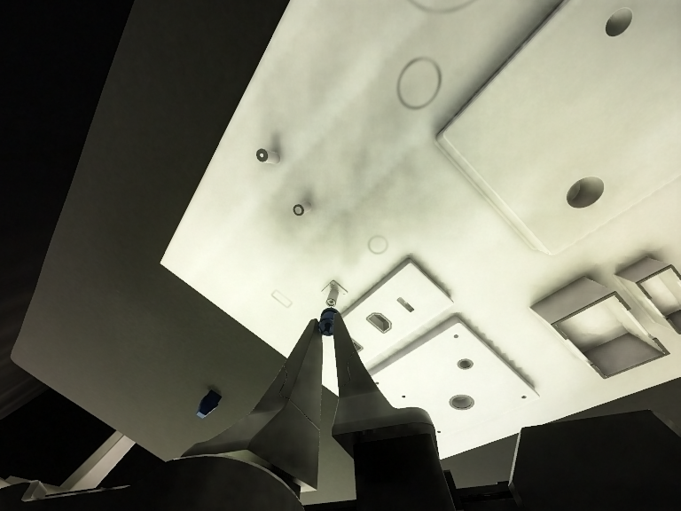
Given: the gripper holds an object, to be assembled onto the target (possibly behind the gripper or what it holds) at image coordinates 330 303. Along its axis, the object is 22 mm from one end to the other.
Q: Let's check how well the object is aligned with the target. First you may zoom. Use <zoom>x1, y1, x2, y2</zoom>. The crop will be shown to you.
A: <zoom>280, 270, 380, 370</zoom>
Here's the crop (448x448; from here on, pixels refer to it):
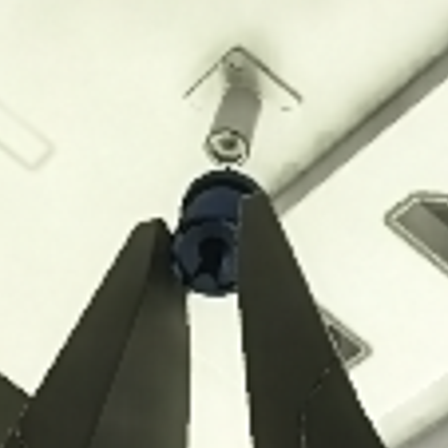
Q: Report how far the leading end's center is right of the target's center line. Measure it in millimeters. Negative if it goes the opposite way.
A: 3.0
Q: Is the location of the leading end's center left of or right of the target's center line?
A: right
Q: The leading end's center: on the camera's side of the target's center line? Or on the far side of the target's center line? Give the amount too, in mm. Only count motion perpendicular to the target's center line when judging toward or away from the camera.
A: 1.7 mm to the camera's side
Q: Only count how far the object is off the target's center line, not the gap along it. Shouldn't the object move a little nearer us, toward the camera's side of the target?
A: No
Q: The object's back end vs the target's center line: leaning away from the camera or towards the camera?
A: towards
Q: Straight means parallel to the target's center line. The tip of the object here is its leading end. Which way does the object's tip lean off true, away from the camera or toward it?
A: Away
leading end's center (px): (226, 209)
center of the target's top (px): (226, 150)
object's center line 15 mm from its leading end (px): (212, 258)
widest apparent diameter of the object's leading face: 89 px
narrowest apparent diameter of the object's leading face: 82 px
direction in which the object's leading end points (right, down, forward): [0.09, -0.17, 0.98]
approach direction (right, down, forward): [0.15, -0.36, 0.92]
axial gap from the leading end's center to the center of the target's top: 17.1 mm
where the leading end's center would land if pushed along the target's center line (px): (244, 147)
